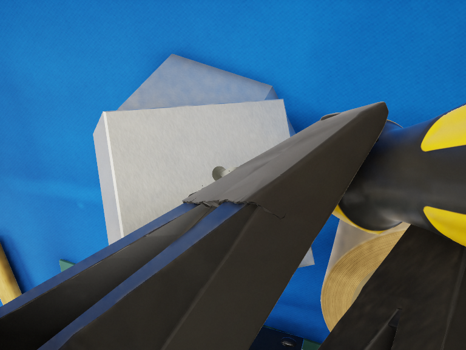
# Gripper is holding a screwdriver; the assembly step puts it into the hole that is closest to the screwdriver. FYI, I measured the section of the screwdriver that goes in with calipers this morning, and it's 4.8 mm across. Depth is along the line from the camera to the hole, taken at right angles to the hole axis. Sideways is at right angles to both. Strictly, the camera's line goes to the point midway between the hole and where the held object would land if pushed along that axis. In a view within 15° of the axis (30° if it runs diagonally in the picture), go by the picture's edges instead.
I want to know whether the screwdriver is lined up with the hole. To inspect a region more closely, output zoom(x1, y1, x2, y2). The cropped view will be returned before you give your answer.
zoom(170, 130, 270, 230)
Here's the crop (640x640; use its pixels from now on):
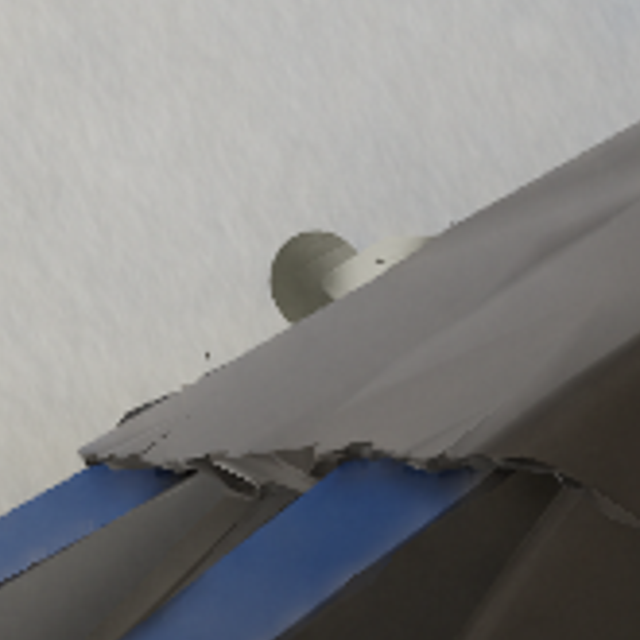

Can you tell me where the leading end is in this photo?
(334,283)

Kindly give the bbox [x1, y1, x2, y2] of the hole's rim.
[269, 230, 370, 335]

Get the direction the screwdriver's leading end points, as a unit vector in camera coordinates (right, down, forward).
[-0.37, -0.01, 0.93]

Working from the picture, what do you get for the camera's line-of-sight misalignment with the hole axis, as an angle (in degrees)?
21.7

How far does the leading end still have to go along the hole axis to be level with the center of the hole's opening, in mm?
1.8 mm

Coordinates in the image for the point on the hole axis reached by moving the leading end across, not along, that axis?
(331,276)

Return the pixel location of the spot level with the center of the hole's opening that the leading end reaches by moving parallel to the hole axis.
(323,289)

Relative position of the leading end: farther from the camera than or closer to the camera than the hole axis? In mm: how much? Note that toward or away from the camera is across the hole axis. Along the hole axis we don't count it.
0.0 mm

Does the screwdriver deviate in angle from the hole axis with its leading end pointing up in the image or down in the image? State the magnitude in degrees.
Hard to tell from this view: probably between 16.0° up and 12.0° down. I'd look again from closer, or from another side.
